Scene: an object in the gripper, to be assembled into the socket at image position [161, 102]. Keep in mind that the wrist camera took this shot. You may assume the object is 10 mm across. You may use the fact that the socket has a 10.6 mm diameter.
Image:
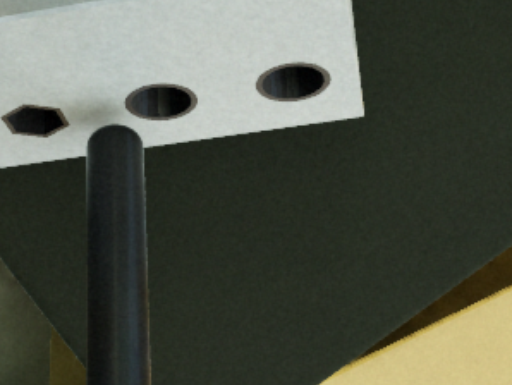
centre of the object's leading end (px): [114, 135]
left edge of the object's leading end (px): [88, 135]
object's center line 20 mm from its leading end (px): [116, 229]
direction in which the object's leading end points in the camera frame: [-0.02, -0.84, 0.54]
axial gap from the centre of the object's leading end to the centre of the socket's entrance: 4.9 mm
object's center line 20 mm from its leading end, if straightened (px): [117, 239]
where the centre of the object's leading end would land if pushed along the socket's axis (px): [114, 111]

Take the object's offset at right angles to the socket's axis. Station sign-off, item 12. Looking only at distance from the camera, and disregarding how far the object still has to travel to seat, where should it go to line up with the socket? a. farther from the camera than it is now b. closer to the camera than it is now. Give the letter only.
b

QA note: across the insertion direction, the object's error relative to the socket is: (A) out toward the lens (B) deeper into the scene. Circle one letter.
B

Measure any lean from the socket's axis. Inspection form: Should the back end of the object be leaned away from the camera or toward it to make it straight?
The back end should be leaned 10° away from the camera.
